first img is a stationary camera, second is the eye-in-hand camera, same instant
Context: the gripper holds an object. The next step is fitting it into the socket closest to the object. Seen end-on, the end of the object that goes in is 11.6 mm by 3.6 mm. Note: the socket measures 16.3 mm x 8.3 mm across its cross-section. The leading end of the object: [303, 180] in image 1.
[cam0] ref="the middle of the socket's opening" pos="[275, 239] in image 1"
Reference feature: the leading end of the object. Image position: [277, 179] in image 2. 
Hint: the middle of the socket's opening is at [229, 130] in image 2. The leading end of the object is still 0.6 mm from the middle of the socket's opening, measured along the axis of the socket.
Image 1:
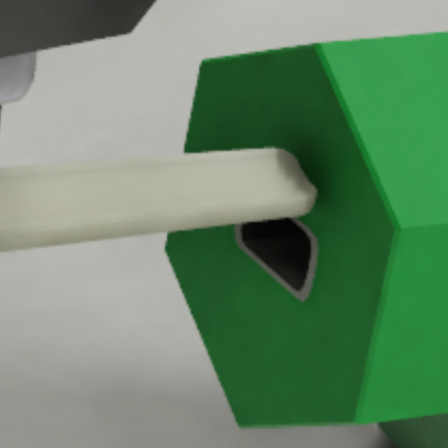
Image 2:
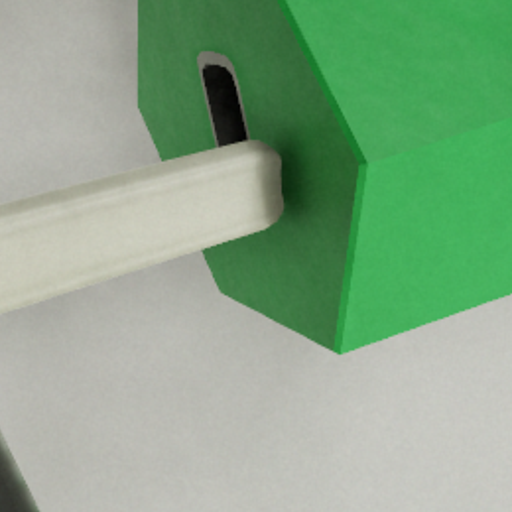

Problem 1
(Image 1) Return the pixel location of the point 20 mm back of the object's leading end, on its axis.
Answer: [169, 193]
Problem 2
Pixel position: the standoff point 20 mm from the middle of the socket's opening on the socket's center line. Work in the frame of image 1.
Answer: [144, 254]
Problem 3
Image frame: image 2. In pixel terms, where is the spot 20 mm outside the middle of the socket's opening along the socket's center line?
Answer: [74, 178]
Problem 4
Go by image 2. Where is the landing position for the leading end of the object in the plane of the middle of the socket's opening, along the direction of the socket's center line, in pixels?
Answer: [282, 177]
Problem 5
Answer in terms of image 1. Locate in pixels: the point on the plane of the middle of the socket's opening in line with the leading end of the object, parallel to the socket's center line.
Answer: [307, 179]
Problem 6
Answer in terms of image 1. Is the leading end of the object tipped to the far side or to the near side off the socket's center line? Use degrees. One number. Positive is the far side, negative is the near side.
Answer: -1
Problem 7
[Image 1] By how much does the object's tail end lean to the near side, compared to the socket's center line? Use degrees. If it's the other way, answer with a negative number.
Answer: -1
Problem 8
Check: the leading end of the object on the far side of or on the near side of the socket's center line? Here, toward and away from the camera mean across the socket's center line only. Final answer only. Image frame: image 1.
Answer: Near side
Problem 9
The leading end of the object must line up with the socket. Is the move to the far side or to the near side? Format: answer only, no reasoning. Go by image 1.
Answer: Far side
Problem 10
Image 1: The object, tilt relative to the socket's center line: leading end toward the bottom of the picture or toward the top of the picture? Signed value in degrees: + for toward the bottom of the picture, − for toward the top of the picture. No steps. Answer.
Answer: 0
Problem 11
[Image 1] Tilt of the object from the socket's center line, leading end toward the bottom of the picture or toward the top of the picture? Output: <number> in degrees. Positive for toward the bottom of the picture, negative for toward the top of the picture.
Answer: 0
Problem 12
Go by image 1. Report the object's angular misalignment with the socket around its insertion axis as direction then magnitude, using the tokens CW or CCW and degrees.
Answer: CW 16
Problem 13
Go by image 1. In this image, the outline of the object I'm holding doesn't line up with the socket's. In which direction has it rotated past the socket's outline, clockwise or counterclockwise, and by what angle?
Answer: Clockwise, 16°.
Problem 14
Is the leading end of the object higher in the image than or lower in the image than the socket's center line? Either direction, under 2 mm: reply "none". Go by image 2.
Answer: Lower
